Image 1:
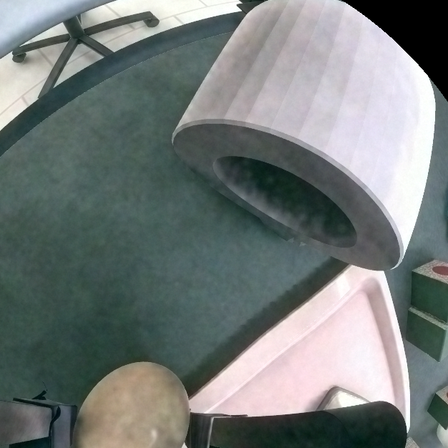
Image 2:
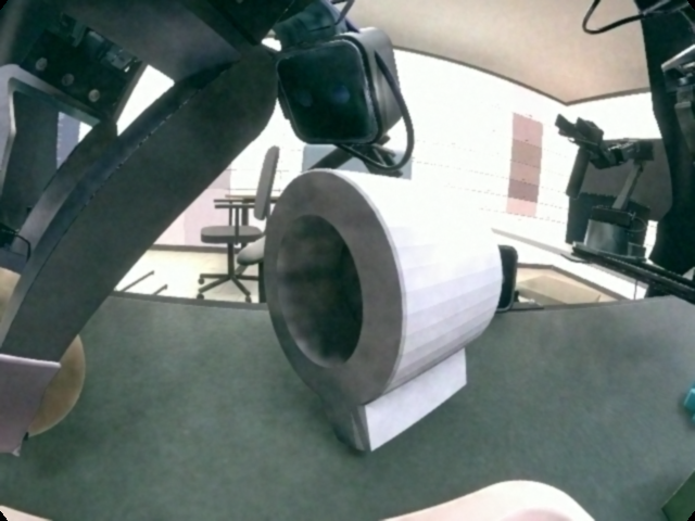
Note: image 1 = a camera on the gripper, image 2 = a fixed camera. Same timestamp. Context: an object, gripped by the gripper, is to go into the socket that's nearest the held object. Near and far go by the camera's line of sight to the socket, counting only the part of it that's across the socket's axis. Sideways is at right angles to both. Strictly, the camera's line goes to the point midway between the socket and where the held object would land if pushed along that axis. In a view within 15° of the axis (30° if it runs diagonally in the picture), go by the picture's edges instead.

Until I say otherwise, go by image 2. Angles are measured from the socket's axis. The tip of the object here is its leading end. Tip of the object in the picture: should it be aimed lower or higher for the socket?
higher
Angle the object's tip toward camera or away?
toward
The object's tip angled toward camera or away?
away
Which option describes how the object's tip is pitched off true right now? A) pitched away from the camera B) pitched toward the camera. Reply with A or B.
A
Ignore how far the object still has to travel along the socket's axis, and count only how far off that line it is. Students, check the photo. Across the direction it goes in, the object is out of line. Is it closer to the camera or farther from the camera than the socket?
Farther
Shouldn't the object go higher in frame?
Yes
